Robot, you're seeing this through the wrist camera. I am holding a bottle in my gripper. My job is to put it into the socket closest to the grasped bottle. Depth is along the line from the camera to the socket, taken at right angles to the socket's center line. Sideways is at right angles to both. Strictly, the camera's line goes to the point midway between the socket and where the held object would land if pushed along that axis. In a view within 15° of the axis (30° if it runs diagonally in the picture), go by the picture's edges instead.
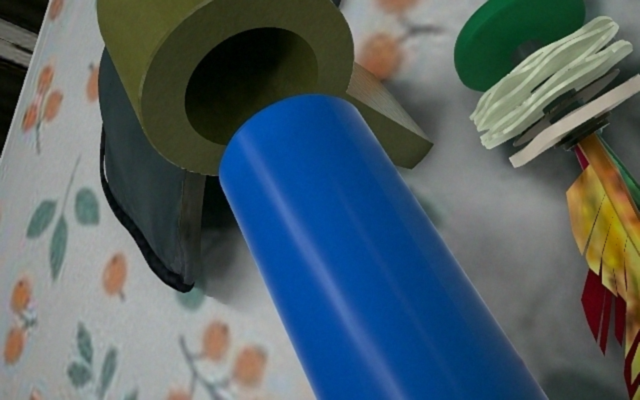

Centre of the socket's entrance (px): (253,90)
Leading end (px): (288,146)
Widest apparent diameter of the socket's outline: 143 px
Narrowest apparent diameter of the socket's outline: 107 px
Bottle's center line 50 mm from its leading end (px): (392,335)
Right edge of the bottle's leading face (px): (352,109)
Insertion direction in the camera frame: [-0.44, -0.68, 0.59]
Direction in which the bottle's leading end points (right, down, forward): [-0.41, -0.75, 0.52]
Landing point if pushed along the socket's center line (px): (249,84)
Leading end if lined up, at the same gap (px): (293,151)
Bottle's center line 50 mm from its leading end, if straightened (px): (400,320)
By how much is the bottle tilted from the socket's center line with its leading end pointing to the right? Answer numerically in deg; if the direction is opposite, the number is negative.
+3
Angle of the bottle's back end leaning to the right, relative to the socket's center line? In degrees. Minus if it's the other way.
-3
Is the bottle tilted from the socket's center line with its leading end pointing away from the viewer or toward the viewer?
Toward
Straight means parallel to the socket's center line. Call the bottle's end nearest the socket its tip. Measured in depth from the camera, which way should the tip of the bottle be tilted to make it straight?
Away from the camera
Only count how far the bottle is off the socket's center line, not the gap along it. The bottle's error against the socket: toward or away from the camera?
Toward
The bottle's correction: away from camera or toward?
Away from the camera.
